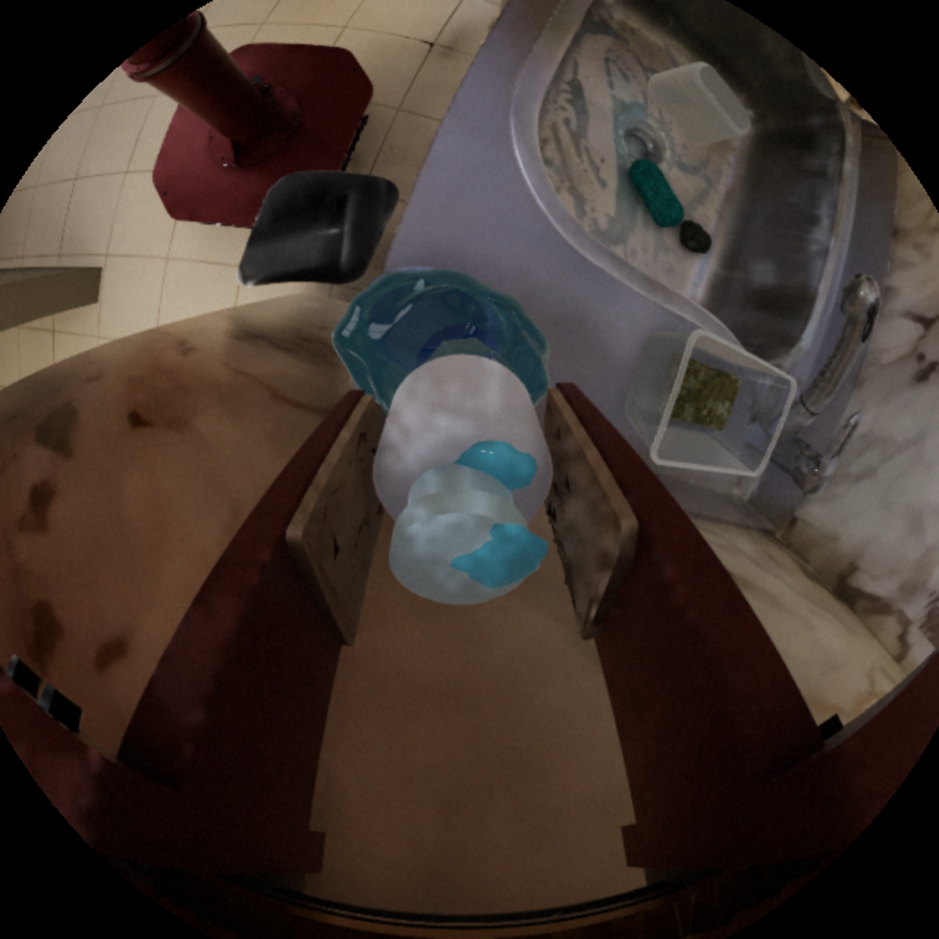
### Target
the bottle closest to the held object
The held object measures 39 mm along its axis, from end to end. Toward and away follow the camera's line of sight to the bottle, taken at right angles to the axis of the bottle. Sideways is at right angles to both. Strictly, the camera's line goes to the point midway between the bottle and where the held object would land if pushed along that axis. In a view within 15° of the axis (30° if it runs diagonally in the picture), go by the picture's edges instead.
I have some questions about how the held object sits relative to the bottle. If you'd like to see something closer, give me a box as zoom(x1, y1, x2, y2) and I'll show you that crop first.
zoom(300, 260, 620, 580)
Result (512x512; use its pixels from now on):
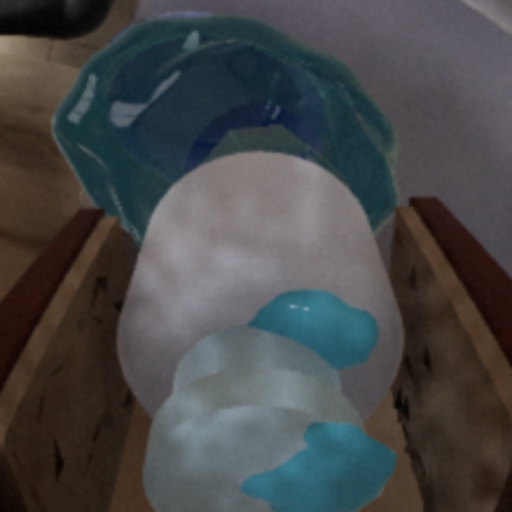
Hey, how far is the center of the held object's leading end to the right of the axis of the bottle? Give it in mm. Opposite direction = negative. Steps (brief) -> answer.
Leading end at (259,262), bottle at (281,219)
Gap along the axis ≈ 17.6 mm
Pushed straight on, it lands at (240,220)
Its miss has a component of 36.8 px left
Scale that way ≈ 6.19 px/mm
Offset = 36.8 / 6.19 = 5.9 mm
Answer: -5.9
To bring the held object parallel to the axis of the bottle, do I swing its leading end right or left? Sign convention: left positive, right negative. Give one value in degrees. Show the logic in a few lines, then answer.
Leading end at (259,262)
30 mm back along its center line: (262,424)
If it were straight, that would be at (317,389)
The difference has a component of 67.0 px left
At about 10.93 px/mm, that's 67.0 / 10.93 = 6.1 mm
Its tail end leans asin(6.1 / 30) = 12° that way, so its leading end points right
Answer: 12
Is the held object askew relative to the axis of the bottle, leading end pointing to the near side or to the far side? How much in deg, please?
2° to the near side
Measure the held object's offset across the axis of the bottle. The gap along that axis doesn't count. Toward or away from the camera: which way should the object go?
Away from the camera
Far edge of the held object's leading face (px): (308,343)
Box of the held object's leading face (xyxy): [144, 151, 373, 353]
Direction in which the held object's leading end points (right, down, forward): [-0.03, -0.60, 0.80]
